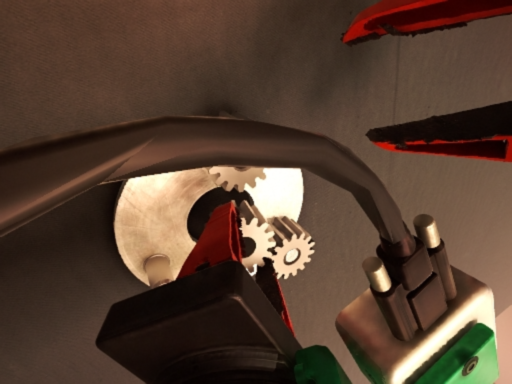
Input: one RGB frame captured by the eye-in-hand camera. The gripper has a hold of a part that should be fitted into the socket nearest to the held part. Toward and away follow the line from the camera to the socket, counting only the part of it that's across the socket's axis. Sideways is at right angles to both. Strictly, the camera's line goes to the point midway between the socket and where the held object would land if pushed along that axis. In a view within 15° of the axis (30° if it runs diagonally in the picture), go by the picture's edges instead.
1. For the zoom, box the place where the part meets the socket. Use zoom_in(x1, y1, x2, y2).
zoom_in(150, 160, 280, 290)
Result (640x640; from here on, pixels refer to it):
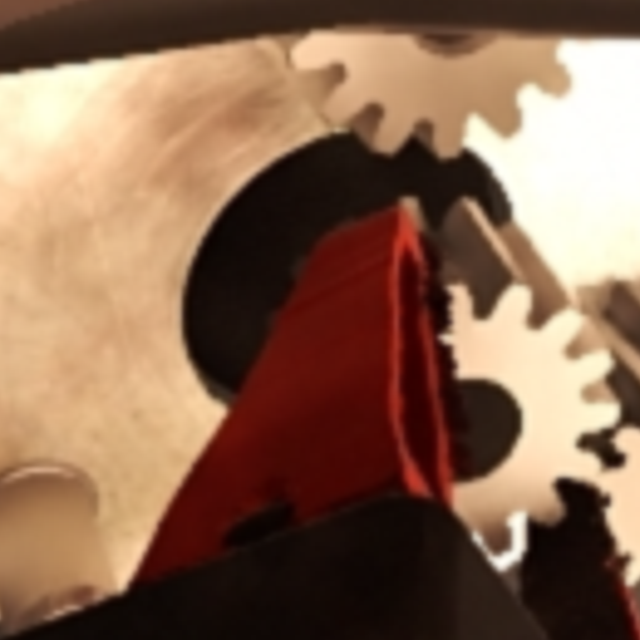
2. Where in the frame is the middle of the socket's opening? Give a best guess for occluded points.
(358, 287)
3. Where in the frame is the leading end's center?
(415, 332)
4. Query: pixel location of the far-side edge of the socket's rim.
(436, 391)
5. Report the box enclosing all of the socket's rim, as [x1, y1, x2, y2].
[185, 125, 514, 435]
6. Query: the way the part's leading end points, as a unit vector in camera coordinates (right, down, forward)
[-0.29, -0.37, 0.88]
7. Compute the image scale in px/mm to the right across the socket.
7.1
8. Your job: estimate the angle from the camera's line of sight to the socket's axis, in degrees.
38
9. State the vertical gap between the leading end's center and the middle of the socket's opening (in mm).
9.5
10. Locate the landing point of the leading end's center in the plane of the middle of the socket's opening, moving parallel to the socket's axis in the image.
(389, 298)
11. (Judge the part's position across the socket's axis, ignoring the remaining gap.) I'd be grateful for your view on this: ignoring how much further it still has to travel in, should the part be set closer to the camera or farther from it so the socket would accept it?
closer
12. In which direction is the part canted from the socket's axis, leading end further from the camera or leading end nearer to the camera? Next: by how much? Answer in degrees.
9° further
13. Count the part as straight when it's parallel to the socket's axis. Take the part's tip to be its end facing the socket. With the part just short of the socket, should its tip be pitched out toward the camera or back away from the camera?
Out toward the camera
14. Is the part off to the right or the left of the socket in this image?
The right
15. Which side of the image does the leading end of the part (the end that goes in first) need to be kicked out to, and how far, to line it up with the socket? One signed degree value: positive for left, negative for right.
6°
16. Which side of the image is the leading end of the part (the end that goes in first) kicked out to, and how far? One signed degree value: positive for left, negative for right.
-6°
